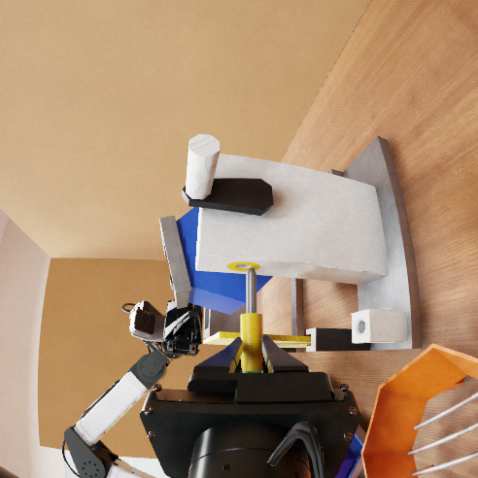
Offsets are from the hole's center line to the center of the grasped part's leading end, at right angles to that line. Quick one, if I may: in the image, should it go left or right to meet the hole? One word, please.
left
